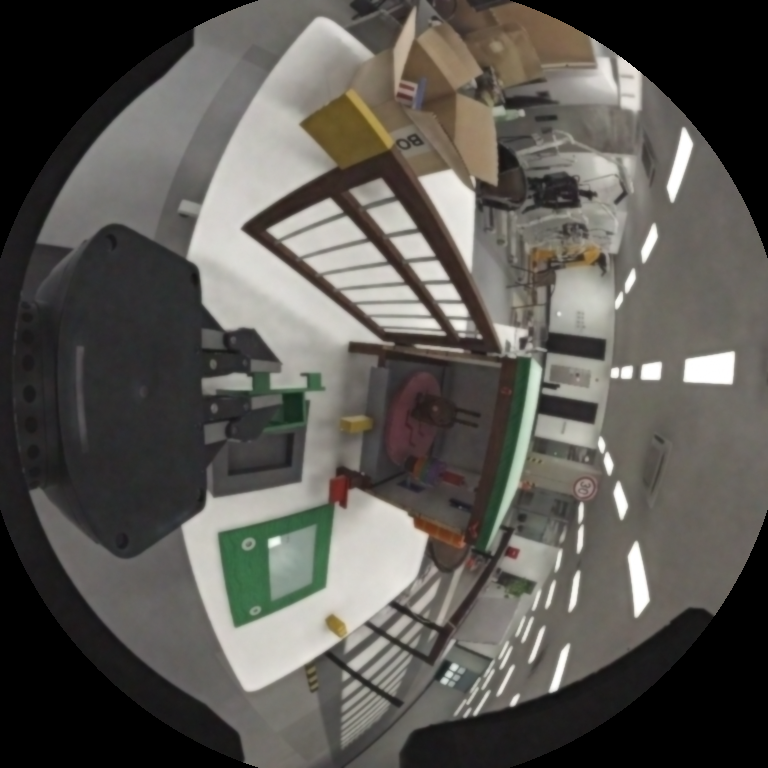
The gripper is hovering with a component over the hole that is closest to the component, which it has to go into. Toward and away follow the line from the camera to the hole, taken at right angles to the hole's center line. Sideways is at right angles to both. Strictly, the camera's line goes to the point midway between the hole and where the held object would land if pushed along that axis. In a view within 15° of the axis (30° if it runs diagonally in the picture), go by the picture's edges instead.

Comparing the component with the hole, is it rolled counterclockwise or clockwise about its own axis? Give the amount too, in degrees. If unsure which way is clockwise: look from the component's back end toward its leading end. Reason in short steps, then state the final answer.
Across its leading end, its midline runs from [251, 387] to [253, 425]
Matched to the hole, that would run from [253, 387] to [252, 425]
So it's rolled about 5° counterclockwise
=> counterclockwise, 5°
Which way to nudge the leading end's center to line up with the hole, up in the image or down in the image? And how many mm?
down, 29.2 mm
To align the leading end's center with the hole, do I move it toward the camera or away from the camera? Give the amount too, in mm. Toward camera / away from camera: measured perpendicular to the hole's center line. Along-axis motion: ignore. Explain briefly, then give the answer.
Leading end at [252, 406], hole at [262, 453]
Gap along the axis ≈ 15.1 mm
Pushed straight in, it lands at [245, 402]
Its miss has a component of 41.3 px toward the camera
Scale that way ≈ 0.97 px/mm
Offset = 41.3 / 0.97 = 42.6 mm
=> away, 42.6 mm
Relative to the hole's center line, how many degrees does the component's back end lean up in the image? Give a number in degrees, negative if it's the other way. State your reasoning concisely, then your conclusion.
Leading end at [252, 406]
50 mm back along its center line: [289, 411]
If it were straight, that would be at [285, 423]
The difference has a component of 12.4 px up in the image
At about 1.49 px/mm, that's 12.4 / 1.49 = 8.3 mm
Its back end leans asin(8.3 / 50) = 10° that way, so its leading end points down in the image
=> 10
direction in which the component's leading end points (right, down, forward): [-0.83, 0.00, 0.55]
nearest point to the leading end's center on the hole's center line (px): [270, 459]
